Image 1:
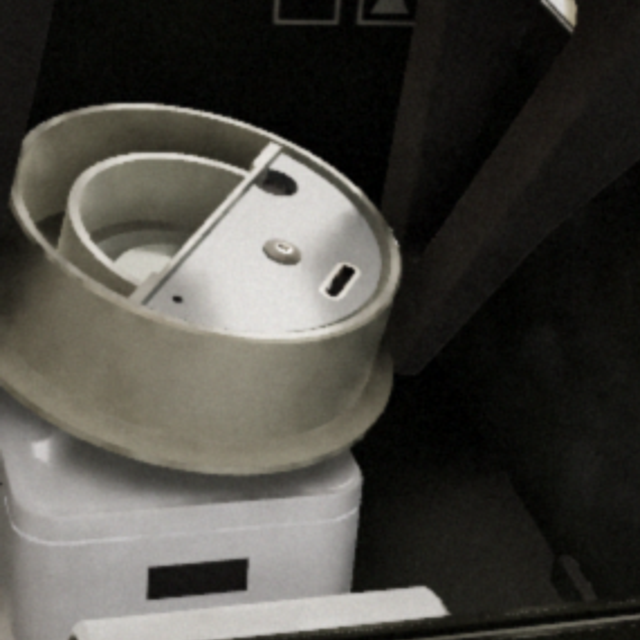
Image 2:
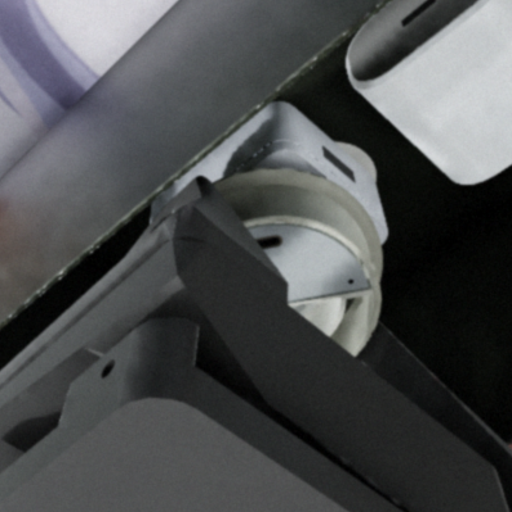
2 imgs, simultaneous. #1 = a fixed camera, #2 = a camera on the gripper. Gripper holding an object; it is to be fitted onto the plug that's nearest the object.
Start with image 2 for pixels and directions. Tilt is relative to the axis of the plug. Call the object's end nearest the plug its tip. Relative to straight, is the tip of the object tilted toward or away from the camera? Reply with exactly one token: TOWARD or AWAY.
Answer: AWAY
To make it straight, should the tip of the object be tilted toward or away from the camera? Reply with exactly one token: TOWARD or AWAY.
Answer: TOWARD
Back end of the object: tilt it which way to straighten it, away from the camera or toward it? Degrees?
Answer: Away from the camera, 12°
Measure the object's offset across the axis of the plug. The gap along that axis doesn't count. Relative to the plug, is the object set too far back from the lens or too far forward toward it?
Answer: Too far forward toward the lens, 2.8 mm.
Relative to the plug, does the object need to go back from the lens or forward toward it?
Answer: Back from the lens, 2.8 mm.
